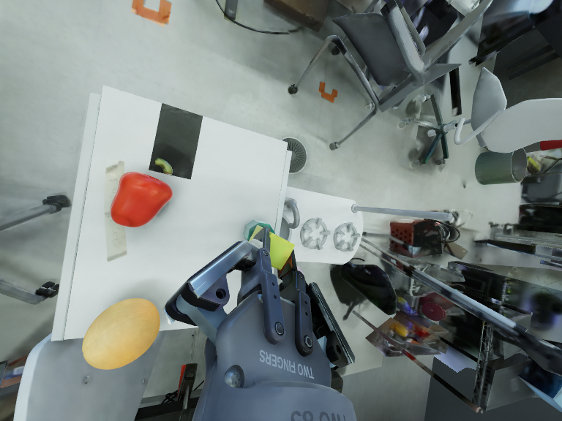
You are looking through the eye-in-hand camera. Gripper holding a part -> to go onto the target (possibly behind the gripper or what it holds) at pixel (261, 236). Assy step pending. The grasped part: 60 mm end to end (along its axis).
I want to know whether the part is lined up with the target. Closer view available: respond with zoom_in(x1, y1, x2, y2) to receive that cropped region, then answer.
zoom_in(200, 200, 300, 300)
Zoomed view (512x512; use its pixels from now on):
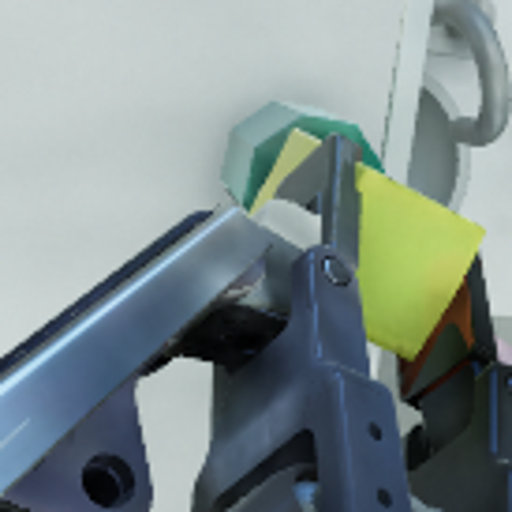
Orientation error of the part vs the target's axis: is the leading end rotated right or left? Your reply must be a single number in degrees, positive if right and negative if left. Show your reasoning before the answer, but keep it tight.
Leading end at x=315, y=205
50 mm back along its center line: x=379, y=255
If it were straight, that would be at x=378, y=256
The difference has a component of 0.9 px right
At about 4.64 px/mm, that's 0.9 / 4.64 = 0.2 mm
Its tail end leans asin(0.2 / 50) = 0° that way
So: 0
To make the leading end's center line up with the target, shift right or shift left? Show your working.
Leading end at x=315, y=205, target at x=316, y=187
Gap along the axis ≈ 9.3 mm
Pushed straight on, it lands at x=306, y=197
Its miss has a component of 9.8 px left
Scale that way ≈ 3.66 px/mm
Offset = 9.8 / 3.66 = 2.7 mm
So: right
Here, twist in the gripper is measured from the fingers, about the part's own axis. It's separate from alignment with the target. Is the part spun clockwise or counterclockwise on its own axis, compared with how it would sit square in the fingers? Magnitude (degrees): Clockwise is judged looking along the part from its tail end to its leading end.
counterclockwise, 6°
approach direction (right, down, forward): [-0.36, -0.05, 0.93]
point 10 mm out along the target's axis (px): x=326, y=194
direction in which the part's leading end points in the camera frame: [-0.36, -0.05, 0.93]
